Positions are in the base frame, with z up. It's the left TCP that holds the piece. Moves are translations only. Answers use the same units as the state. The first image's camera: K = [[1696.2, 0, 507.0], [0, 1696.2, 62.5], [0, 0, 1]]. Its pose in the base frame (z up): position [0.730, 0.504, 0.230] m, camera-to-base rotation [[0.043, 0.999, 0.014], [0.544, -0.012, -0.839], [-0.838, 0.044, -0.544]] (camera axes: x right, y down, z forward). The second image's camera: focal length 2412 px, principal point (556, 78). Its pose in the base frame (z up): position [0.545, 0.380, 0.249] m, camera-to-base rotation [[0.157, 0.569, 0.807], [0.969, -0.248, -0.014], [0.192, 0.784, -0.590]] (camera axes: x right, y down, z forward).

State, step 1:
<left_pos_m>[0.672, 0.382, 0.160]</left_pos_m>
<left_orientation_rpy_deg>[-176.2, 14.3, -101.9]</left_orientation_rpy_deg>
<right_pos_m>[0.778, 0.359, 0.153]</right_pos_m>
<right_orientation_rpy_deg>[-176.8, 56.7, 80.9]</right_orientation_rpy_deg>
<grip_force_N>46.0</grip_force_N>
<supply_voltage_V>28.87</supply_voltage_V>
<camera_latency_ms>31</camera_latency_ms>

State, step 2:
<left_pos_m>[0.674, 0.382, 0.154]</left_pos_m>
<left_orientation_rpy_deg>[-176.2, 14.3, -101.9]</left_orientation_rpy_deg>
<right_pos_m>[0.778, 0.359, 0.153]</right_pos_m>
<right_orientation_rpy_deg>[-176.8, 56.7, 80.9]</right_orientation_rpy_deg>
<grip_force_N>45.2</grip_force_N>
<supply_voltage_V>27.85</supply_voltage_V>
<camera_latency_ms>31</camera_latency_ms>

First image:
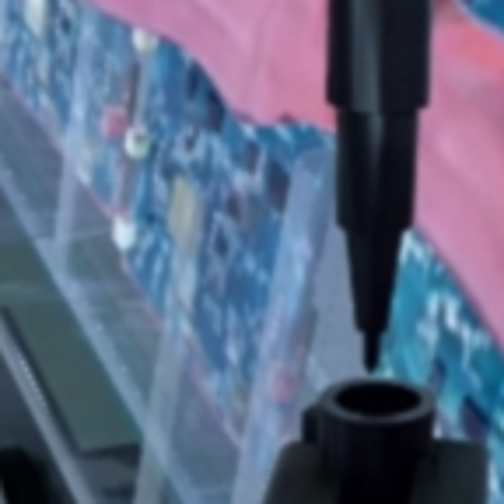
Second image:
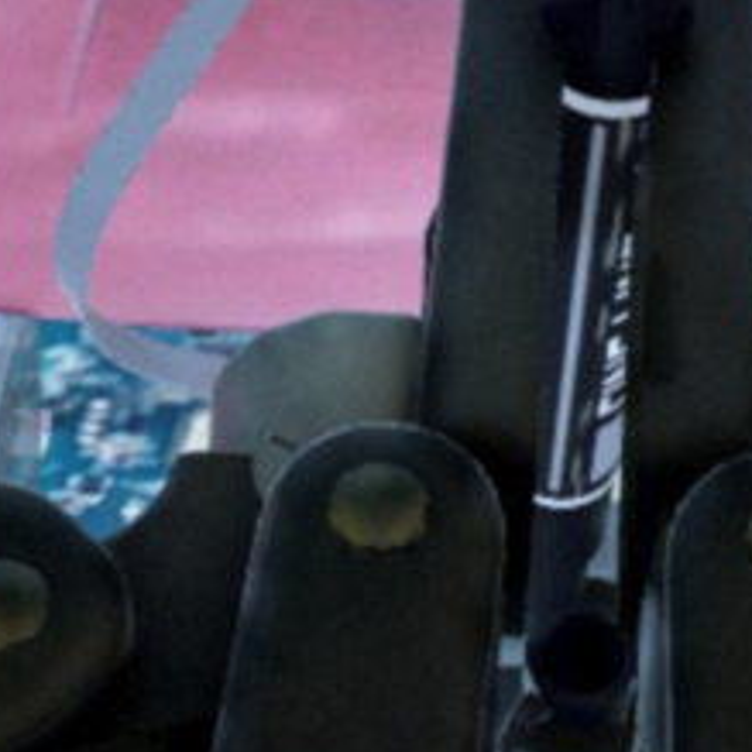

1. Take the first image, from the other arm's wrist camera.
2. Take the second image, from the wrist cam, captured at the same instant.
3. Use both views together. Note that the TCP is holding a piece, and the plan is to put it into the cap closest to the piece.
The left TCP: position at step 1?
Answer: [0.672, 0.382, 0.160]

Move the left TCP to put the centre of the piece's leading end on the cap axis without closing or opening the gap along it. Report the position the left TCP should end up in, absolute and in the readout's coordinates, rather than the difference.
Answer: [0.675, 0.386, 0.155]
